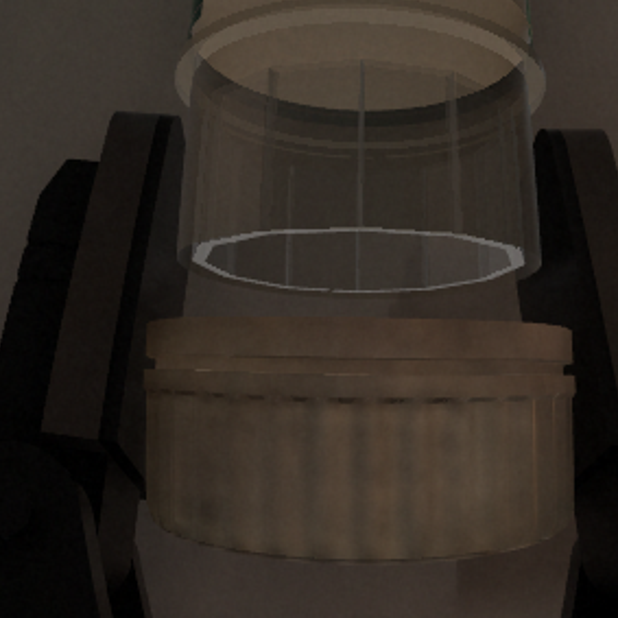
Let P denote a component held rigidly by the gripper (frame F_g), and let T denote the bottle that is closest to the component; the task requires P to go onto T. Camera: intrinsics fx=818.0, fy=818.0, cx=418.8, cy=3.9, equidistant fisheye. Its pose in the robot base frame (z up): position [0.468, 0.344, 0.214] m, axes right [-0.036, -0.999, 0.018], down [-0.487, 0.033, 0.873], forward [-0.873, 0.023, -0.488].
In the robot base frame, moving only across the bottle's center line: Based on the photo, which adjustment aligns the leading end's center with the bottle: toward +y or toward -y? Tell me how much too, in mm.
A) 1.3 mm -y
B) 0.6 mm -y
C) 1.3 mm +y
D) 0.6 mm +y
D
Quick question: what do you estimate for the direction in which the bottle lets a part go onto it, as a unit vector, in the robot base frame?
[0.00, 0.00, -1.00]
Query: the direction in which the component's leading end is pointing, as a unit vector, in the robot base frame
[0.02, 0.00, -1.00]
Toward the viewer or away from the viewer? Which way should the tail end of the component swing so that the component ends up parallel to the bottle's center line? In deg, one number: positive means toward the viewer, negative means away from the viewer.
+1.3
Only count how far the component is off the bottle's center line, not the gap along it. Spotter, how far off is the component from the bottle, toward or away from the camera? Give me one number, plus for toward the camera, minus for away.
+5.1 mm
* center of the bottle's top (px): (358, 266)
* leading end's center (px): (359, 338)
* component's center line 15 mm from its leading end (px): (360, 487)
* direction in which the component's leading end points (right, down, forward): [-0.02, -0.88, 0.47]
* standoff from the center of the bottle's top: 8.2 mm
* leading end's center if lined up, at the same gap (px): (358, 343)
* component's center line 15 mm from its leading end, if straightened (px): (360, 488)
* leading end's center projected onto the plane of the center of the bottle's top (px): (359, 257)
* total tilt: 1.3 degrees
